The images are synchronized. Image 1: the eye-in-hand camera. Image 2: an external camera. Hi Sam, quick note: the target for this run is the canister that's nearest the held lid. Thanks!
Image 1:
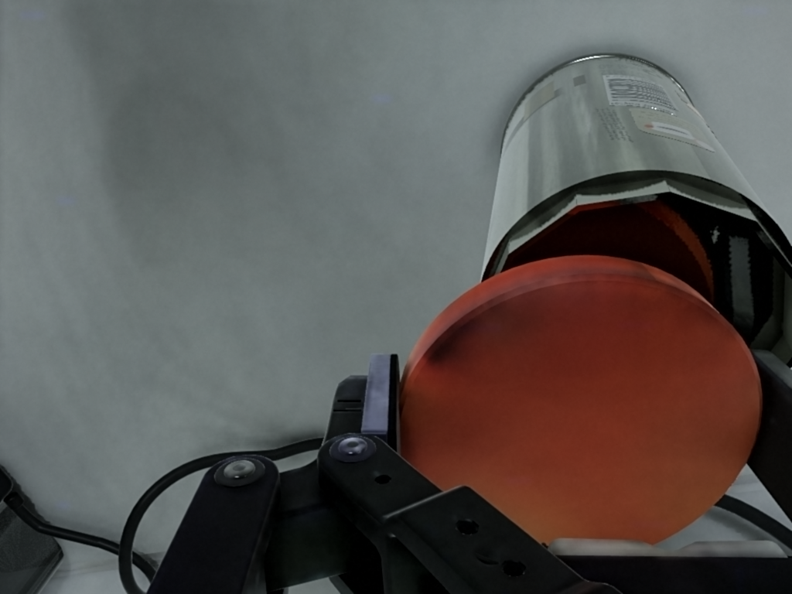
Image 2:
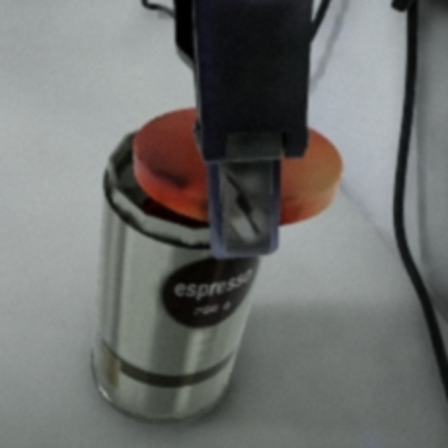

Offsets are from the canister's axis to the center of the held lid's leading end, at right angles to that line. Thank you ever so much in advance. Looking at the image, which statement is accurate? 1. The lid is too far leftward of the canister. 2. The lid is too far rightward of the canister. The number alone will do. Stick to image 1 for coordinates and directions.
1
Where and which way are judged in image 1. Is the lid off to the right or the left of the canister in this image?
The left
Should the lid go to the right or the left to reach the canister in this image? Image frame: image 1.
The right
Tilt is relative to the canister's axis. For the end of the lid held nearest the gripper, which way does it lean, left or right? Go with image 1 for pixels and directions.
right
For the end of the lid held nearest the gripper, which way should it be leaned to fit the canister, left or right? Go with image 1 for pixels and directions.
left
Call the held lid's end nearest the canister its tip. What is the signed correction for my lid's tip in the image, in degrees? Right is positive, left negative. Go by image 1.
11°
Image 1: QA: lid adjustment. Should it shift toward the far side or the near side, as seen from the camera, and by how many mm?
Near side, 9.7 mm
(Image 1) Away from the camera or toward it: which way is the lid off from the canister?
away
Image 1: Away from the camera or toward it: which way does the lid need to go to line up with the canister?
toward
